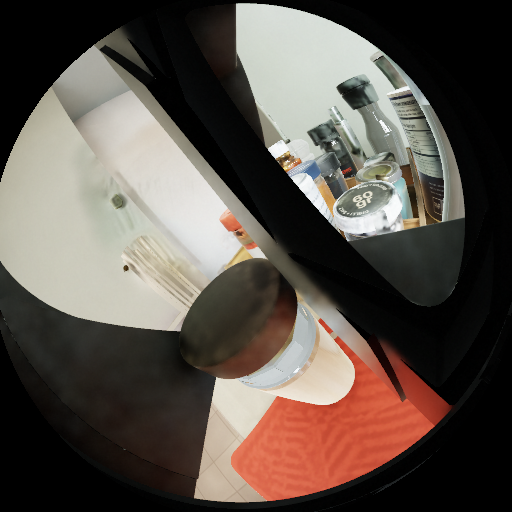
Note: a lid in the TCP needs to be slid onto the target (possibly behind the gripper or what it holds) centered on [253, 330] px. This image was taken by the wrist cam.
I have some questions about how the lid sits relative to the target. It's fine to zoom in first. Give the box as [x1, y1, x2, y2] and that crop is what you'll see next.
[140, 220, 320, 400]
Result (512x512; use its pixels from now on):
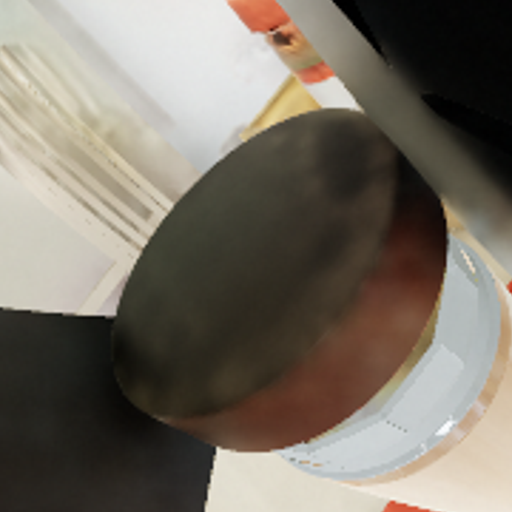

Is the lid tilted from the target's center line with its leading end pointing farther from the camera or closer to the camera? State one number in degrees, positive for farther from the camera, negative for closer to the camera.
1

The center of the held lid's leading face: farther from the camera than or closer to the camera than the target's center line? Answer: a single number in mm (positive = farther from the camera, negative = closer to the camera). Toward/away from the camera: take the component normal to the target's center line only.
0

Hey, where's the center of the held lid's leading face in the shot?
(289, 289)

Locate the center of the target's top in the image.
(321, 313)

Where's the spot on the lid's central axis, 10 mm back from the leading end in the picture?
(243, 252)

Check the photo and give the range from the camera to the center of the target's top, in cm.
8.1 cm

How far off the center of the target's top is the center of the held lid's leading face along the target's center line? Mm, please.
7 mm

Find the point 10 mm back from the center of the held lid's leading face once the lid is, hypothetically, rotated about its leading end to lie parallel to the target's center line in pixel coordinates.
(242, 252)
